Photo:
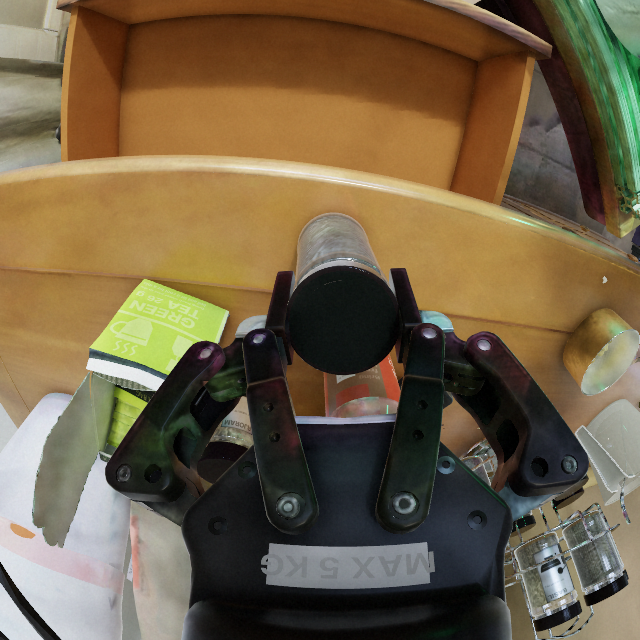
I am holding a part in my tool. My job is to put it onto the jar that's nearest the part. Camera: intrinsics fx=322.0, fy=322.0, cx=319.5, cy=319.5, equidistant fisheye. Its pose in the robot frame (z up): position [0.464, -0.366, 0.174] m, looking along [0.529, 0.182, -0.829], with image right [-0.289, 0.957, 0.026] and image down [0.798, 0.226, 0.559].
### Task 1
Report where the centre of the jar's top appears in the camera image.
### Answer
[342, 305]

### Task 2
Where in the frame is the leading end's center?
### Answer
[342, 313]

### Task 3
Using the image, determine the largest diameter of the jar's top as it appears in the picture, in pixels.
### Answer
101

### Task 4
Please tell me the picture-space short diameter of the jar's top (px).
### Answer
86

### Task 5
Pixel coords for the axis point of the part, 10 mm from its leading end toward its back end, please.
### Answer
[342, 321]

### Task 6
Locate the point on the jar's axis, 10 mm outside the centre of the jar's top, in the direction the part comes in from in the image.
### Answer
[344, 318]

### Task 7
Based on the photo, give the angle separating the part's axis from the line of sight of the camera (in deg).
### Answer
18

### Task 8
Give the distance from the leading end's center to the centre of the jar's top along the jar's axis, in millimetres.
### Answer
6.5

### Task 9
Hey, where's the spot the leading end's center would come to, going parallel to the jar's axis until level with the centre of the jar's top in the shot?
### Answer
[341, 305]

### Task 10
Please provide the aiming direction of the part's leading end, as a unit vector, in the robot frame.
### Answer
[0.22, 0.16, -0.96]

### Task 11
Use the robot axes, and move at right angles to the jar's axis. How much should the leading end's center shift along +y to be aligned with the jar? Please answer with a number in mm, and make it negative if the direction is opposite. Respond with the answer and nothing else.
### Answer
+0.4

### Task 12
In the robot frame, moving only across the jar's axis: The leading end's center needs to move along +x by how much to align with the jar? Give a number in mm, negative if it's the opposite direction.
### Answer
-0.2

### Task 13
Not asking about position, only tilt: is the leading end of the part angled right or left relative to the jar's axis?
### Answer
Right

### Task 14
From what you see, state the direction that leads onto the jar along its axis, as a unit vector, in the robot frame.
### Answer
[0.00, 0.00, -1.00]

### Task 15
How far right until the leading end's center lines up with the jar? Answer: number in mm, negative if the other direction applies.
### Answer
+0.5

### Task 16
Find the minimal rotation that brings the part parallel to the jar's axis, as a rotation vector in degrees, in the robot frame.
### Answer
[-9, 13, 0]

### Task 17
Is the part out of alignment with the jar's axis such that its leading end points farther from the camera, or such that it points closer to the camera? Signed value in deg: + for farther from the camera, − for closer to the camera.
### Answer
+16

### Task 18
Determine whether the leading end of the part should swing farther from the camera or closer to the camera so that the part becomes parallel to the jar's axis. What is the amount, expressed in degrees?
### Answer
16° closer
